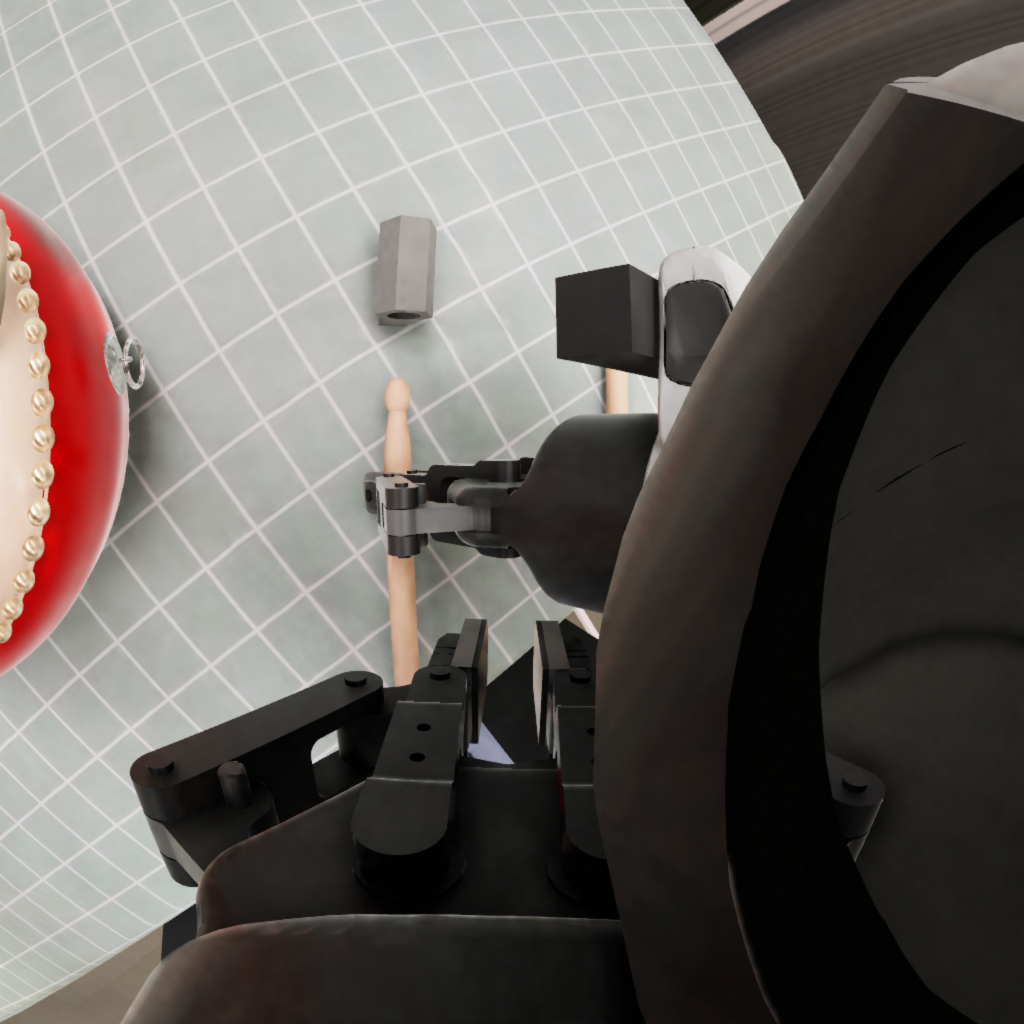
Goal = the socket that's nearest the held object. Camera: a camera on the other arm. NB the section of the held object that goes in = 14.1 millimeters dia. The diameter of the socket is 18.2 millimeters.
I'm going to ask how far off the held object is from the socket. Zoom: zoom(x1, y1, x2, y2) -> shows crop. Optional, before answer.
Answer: zoom(290, 280, 490, 480)
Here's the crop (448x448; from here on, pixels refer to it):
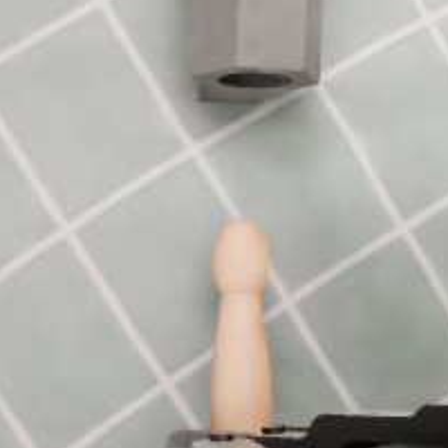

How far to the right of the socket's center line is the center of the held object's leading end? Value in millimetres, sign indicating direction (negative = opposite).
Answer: -2.4

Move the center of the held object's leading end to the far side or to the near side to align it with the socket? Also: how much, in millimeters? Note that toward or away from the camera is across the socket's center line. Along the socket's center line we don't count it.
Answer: Can't tell exactly from this view: probably between 3.0 mm to the near side and 8.0 mm to the far side. I'd look again from closer, or from another side.

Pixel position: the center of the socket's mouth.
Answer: (255, 80)

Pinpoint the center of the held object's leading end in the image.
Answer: (240, 219)

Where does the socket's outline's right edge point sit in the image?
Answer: (293, 81)

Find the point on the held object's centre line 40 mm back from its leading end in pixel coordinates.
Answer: (241, 385)

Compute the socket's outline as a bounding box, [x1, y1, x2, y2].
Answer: [217, 72, 293, 88]

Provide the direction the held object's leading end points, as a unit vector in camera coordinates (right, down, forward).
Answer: [0.01, -0.99, -0.17]

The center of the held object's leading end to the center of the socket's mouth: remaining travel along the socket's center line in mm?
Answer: 33.8 mm

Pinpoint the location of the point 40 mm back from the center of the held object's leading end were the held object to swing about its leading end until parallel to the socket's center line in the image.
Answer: (238, 386)
